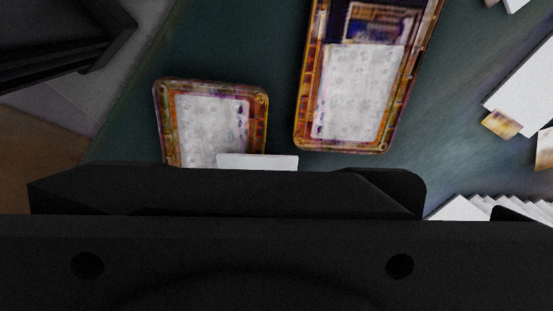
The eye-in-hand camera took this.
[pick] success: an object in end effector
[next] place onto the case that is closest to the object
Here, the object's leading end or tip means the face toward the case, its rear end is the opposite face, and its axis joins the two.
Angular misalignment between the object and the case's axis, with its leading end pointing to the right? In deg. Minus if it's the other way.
-1
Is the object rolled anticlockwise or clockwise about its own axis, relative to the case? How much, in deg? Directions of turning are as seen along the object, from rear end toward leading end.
2 degrees anticlockwise
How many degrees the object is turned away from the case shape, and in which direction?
2° counterclockwise
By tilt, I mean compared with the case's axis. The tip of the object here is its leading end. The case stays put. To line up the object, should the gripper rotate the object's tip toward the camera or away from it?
Rotate the tip 2° away from the camera.
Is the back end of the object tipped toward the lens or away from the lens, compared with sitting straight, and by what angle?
Away from the lens, 2°
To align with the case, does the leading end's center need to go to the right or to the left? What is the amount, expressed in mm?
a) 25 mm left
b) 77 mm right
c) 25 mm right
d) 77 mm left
a
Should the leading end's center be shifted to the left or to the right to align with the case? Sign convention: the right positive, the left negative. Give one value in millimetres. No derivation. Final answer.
-25
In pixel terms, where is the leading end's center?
(256, 196)
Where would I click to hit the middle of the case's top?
(213, 188)
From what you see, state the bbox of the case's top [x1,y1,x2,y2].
[146, 76, 270, 258]
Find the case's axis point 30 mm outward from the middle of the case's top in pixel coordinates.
(202, 226)
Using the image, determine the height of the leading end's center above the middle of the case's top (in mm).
7
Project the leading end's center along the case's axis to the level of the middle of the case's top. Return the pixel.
(256, 189)
